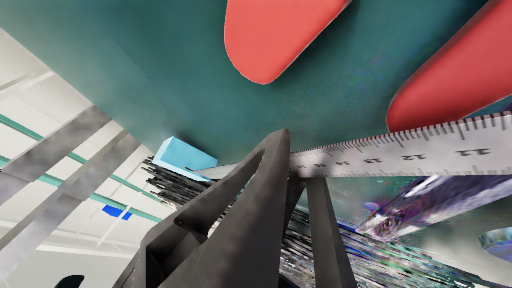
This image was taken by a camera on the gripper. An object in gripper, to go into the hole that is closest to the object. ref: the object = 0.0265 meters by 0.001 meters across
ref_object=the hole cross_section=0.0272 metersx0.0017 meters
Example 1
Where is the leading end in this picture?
[201, 174]

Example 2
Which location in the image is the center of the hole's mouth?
[194, 171]

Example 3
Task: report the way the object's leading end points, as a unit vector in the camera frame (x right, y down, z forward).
[-0.57, 0.18, 0.80]

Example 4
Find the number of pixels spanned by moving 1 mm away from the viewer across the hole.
0.7

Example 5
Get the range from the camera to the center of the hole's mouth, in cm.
23.2 cm

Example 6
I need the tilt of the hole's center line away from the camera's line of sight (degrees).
24

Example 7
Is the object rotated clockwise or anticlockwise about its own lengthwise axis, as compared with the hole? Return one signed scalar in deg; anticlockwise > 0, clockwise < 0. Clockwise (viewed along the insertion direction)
-1

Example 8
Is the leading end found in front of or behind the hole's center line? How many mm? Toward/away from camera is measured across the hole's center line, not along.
8 mm behind

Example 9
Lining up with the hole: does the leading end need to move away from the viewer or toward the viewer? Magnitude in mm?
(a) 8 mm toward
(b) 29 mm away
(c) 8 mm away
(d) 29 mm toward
a

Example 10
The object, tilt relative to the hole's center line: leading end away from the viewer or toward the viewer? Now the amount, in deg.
10° away

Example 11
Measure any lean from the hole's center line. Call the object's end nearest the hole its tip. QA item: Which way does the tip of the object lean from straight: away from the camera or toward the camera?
The tip leans 10° away from the camera.

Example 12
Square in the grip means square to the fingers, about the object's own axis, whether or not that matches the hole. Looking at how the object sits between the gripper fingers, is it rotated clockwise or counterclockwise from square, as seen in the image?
Counterclockwise

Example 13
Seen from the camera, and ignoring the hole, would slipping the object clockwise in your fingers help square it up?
Yes

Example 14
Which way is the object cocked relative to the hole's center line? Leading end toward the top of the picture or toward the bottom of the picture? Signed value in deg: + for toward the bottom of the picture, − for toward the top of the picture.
1
